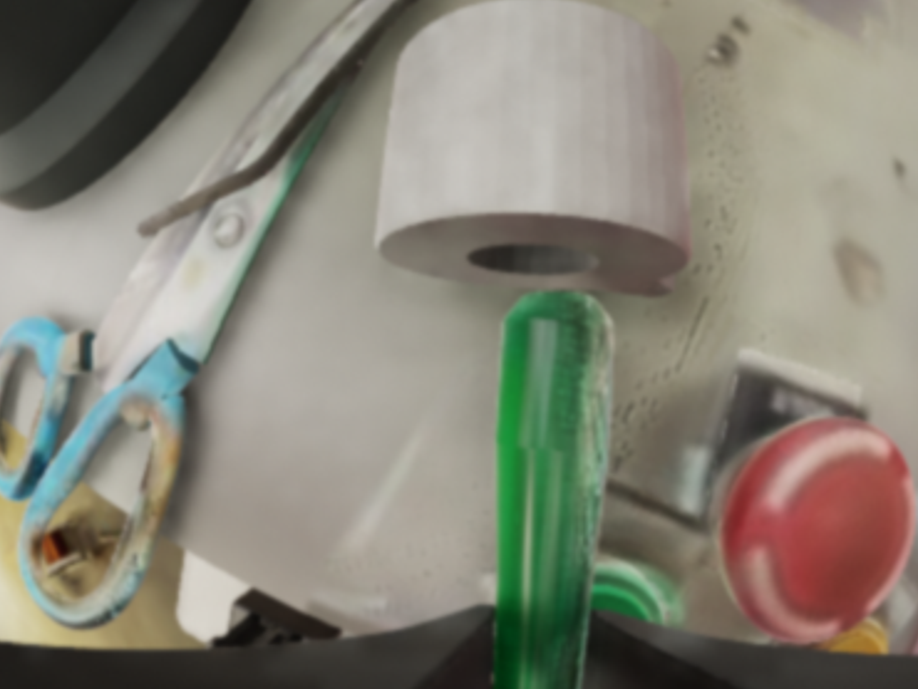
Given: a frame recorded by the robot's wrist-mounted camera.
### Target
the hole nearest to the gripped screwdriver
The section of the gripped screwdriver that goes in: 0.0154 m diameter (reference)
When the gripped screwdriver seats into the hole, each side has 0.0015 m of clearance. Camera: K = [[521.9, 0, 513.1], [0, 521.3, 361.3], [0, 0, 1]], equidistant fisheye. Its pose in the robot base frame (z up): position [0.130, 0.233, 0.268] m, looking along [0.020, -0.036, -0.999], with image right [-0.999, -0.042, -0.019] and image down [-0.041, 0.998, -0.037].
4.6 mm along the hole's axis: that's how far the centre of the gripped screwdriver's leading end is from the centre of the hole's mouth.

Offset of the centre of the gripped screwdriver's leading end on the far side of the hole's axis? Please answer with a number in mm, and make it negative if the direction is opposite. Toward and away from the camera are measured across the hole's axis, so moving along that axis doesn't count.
-1.0

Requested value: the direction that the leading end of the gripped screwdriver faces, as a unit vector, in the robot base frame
[-0.01, -1.00, 0.00]

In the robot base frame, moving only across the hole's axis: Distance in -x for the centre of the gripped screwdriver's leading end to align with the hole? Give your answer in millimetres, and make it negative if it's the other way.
-3.8

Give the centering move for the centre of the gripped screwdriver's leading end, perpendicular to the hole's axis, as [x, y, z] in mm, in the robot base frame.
[3.8, 0.0, -1.1]

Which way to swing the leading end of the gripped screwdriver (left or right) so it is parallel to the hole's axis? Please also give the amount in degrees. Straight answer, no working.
0°

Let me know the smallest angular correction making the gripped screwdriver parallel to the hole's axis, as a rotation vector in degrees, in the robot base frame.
[0, 0, 0]
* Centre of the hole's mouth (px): (532, 261)
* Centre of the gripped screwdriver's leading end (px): (559, 293)
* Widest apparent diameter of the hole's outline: 132 px
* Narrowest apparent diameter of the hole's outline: 30 px
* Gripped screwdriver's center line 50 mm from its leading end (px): (539, 639)
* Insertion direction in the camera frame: [0.04, -1.00, 0.04]
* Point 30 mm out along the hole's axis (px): (523, 477)
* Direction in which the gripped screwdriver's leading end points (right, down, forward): [0.05, -1.00, 0.03]
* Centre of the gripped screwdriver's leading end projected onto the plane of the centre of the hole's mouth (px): (560, 260)
